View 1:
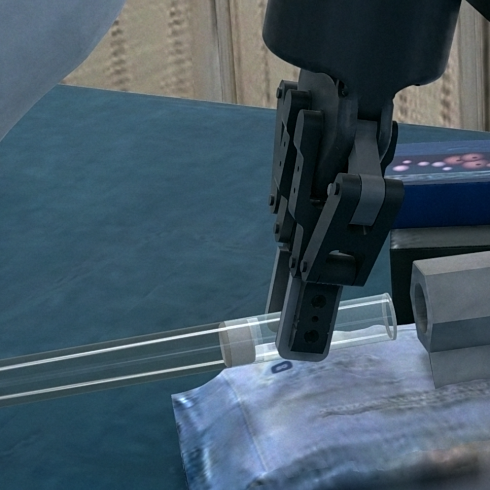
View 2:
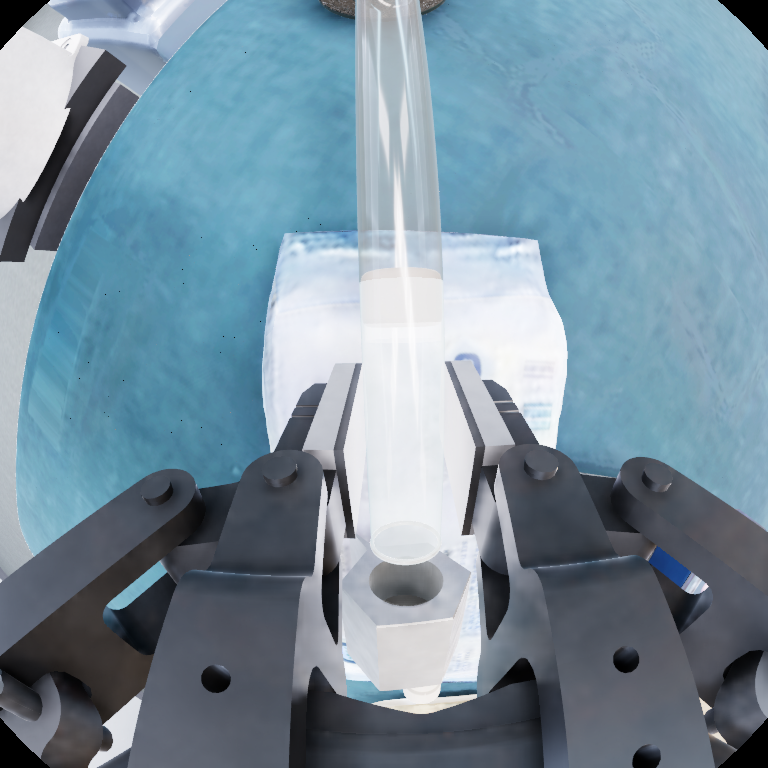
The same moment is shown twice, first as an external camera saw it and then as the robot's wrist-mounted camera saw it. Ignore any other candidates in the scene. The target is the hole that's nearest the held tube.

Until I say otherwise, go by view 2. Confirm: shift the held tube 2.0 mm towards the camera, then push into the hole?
Yes. It's already straight, so go ahead.
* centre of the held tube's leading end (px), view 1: (391, 316)
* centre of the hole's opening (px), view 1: (420, 307)
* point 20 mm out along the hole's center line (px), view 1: (375, 313)
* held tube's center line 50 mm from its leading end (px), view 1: (277, 336)
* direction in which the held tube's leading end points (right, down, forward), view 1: [0.98, -0.16, 0.11]
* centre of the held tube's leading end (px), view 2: (405, 543)
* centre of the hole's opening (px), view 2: (406, 579)
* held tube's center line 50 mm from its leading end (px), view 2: (403, 371)
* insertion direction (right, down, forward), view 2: [0.02, 0.98, 0.22]
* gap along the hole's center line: 13.3 mm
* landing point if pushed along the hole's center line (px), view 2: (405, 575)
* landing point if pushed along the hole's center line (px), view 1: (421, 312)
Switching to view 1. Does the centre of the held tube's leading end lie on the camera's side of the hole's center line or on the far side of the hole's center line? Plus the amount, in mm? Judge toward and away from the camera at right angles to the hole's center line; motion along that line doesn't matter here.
far side, 0.7 mm
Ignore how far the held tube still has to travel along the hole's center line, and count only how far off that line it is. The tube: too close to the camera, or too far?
Too far
